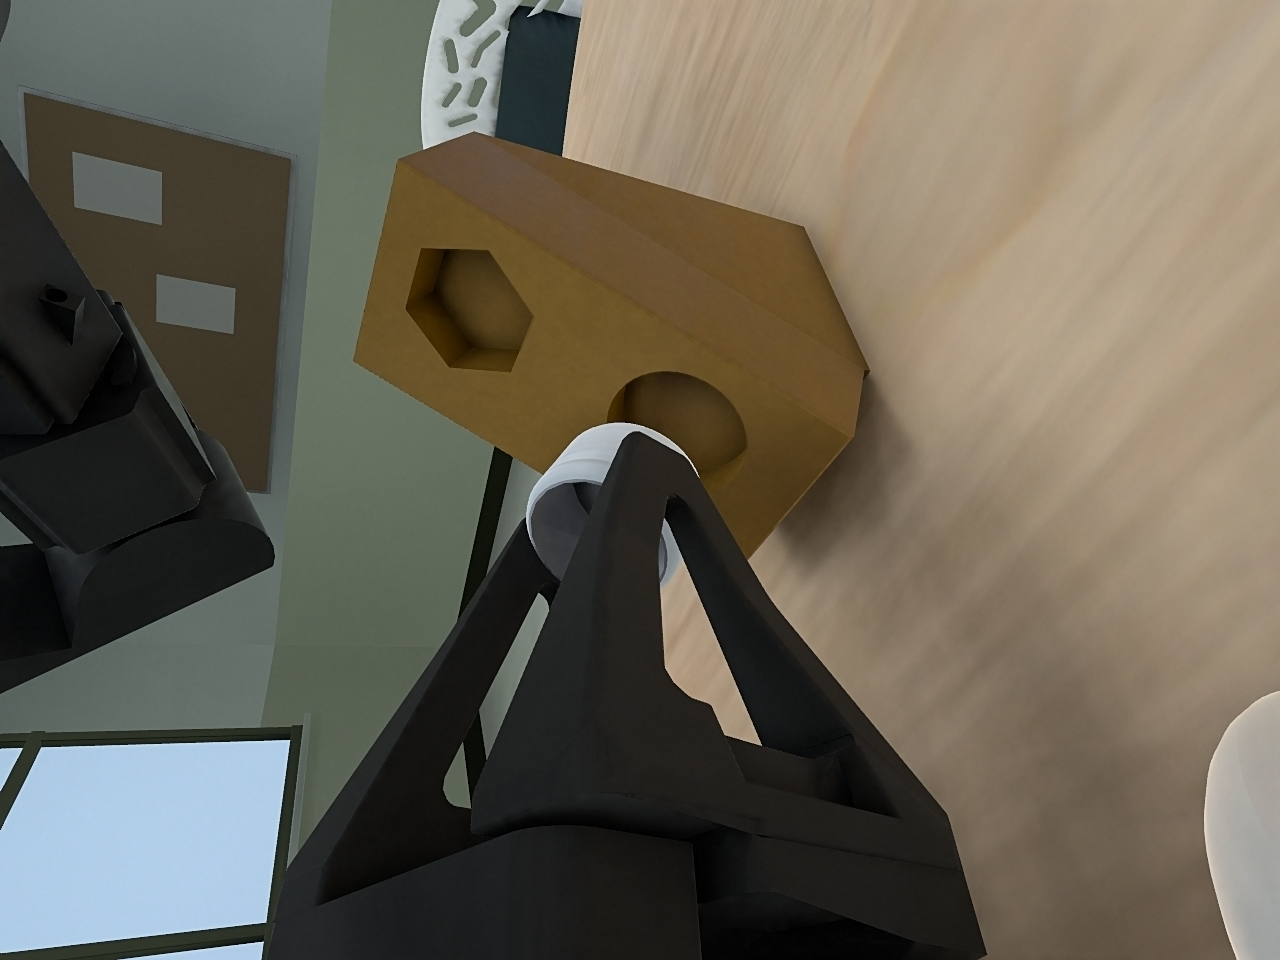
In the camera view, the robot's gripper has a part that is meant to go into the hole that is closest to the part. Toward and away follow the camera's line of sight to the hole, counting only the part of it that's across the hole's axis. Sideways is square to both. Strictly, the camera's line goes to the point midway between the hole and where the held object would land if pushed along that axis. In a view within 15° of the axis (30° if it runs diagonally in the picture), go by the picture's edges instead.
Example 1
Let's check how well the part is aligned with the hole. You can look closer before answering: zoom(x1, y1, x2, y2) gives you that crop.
zoom(510, 240, 780, 510)
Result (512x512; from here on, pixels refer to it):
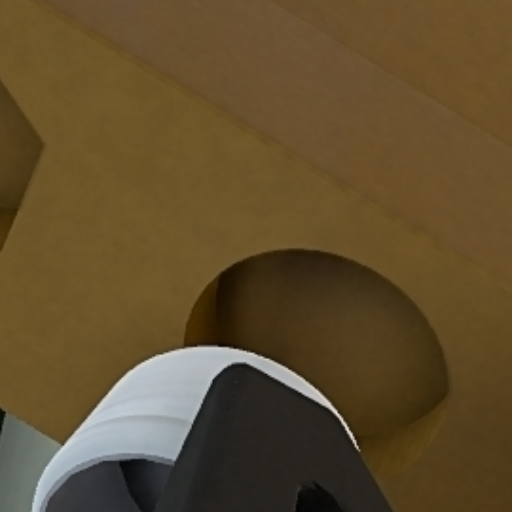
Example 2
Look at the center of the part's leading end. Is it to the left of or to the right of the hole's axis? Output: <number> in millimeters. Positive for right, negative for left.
-2.8
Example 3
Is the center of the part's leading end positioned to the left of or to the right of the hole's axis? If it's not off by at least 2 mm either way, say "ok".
Left
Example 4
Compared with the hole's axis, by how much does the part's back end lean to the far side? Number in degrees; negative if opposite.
-1.1
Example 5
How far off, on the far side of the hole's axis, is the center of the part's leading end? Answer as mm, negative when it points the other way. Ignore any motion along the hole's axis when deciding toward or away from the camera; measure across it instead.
-0.1
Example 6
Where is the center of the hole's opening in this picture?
[312, 374]
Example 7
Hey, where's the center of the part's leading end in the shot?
[236, 465]
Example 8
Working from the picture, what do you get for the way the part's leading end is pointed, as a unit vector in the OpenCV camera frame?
[0.34, -0.51, 0.79]
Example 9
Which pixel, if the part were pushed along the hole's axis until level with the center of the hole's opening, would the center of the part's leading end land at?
[293, 363]
